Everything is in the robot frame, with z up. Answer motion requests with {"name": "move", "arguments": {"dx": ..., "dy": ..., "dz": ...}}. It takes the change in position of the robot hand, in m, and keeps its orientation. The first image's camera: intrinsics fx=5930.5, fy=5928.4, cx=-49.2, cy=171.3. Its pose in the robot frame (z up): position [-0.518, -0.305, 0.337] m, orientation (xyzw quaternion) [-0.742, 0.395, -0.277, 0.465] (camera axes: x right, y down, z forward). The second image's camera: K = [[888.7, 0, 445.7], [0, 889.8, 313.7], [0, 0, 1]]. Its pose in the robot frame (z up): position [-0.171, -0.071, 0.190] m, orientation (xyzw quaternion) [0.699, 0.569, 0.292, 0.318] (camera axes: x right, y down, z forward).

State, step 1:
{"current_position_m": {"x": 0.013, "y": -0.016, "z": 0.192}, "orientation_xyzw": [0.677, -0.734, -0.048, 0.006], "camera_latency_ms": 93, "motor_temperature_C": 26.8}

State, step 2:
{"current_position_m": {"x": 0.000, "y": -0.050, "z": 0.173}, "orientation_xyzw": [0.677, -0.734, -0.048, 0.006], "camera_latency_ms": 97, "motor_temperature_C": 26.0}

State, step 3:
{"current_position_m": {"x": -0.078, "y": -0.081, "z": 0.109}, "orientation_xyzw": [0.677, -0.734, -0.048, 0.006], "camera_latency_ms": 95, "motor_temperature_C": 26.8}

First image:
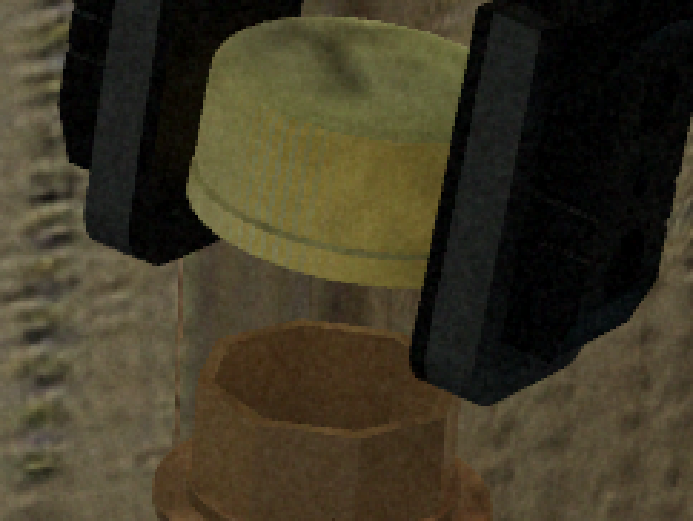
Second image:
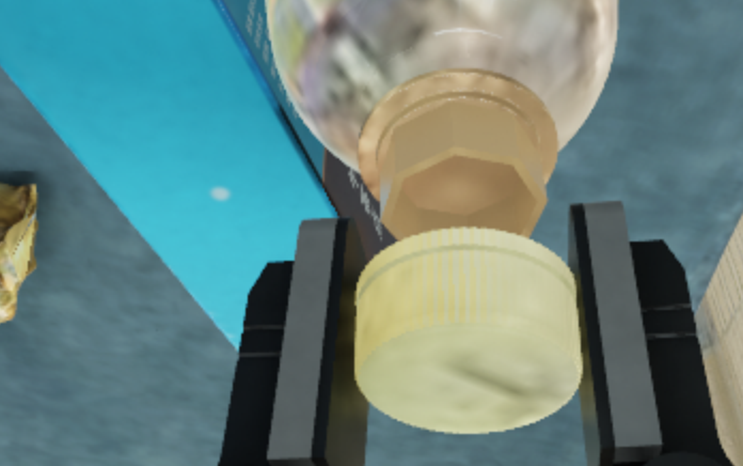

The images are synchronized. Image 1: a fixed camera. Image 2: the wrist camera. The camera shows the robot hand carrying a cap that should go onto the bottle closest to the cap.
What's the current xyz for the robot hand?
{"x": -0.078, "y": -0.081, "z": 0.109}

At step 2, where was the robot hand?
{"x": 0.000, "y": -0.050, "z": 0.173}

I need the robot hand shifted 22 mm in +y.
{"name": "move", "arguments": {"dx": 0.000, "dy": 0.022, "dz": 0.000}}

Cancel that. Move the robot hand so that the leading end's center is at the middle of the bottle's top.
{"name": "move", "arguments": {"dx": 0.000, "dy": 0.001, "dz": -0.016}}
